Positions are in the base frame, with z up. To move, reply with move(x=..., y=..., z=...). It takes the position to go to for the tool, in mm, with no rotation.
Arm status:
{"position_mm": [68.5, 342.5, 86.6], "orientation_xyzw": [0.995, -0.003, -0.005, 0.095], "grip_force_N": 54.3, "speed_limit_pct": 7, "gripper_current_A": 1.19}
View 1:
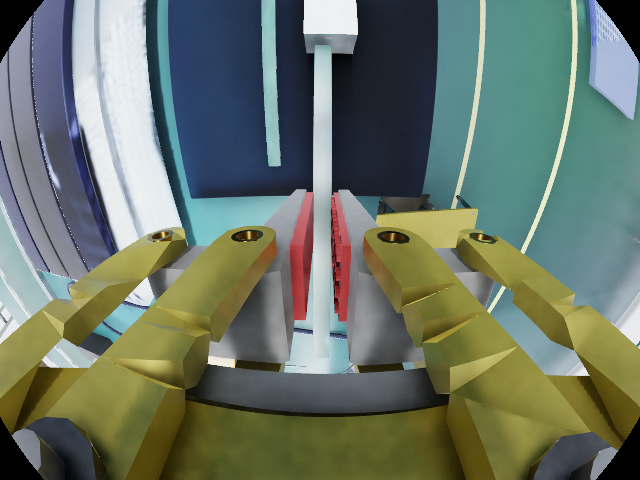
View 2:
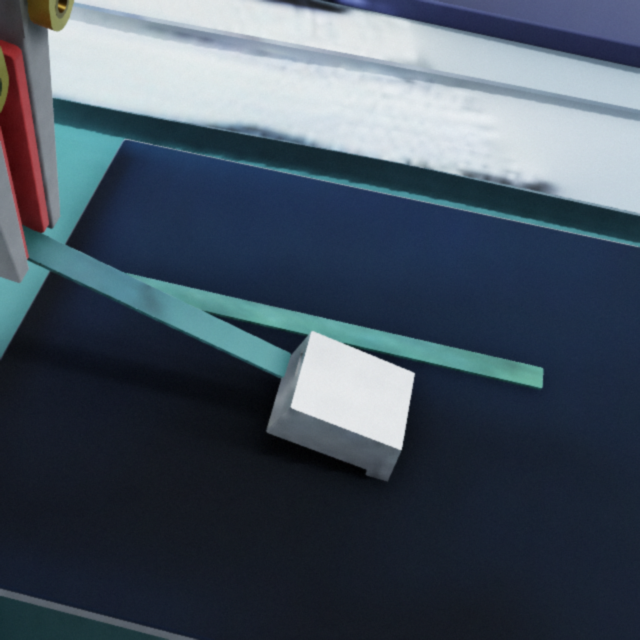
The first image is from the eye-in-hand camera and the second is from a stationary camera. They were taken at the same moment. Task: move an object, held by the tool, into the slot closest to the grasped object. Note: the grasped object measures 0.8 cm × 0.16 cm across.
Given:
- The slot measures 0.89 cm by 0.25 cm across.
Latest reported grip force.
54.3 N
